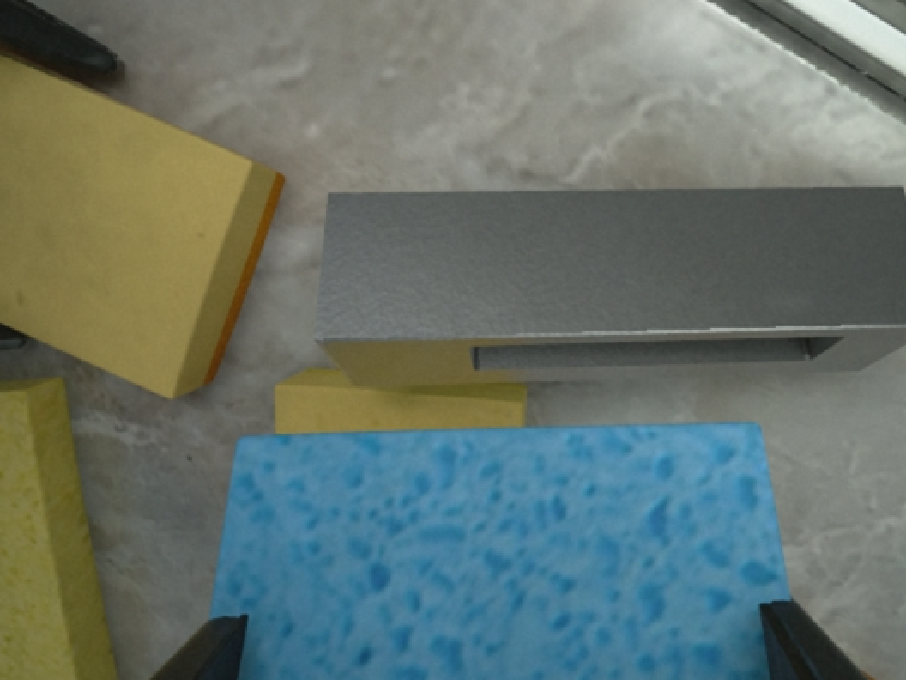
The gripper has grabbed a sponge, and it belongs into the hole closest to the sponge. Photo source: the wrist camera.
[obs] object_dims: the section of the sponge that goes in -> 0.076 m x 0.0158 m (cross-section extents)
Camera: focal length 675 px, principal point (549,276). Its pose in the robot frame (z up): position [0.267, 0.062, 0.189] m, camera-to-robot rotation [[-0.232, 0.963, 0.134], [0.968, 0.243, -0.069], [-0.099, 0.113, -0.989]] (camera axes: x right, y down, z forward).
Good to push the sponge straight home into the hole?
No. Shift the sponge 28 mm right and 36 mm farther from the camera. Then push it straight in.
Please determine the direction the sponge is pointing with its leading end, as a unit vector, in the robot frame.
[-0.82, -0.29, -0.50]
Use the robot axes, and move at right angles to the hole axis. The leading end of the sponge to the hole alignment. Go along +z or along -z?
-z
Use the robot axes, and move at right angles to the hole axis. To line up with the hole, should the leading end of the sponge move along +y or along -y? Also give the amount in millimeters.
+y, 30 mm
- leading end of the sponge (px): (504,430)
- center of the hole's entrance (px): (653,353)
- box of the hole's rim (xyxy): [468, 335, 847, 370]
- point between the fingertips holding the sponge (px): (510,622)
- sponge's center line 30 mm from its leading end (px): (507,650)
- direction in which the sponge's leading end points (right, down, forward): [-0.04, -0.91, 0.40]
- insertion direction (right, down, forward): [-0.05, -0.92, 0.40]
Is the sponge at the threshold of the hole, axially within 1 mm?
no
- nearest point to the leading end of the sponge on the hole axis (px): (664,455)
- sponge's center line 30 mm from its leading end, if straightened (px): (509,650)
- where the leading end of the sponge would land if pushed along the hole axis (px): (502,301)
